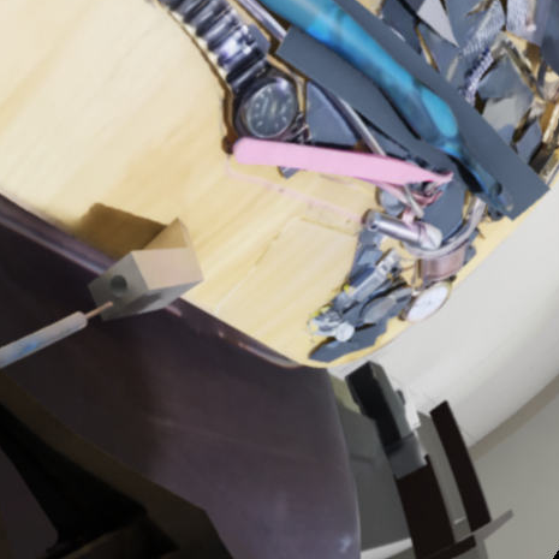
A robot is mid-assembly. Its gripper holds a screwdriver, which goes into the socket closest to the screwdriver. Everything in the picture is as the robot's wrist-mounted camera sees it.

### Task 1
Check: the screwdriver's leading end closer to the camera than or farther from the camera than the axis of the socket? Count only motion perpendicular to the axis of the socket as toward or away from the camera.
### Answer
Closer
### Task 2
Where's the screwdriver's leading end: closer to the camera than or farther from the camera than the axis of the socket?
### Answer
Closer
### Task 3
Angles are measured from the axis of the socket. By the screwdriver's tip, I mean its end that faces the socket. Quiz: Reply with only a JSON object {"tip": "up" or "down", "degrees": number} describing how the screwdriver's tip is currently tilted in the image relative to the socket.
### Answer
{"tip": "up", "degrees": 13.7}
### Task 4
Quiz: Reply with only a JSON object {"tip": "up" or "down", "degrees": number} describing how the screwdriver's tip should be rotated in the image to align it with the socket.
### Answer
{"tip": "down", "degrees": 13.7}
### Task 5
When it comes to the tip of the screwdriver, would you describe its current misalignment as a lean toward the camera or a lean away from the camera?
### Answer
Toward
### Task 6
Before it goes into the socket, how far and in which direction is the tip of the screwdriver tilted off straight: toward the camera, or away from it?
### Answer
7.1° toward the camera
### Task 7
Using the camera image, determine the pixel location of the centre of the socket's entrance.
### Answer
(118, 285)
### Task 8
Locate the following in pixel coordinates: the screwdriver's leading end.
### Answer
(111, 303)
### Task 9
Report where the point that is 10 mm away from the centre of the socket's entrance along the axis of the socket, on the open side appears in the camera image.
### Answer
(100, 288)
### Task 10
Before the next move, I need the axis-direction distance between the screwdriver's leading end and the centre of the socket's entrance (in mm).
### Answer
9.7
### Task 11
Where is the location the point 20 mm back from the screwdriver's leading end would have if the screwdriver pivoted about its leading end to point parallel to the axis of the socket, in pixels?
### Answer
(70, 310)
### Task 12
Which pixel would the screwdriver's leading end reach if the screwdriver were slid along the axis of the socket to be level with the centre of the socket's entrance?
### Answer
(128, 300)
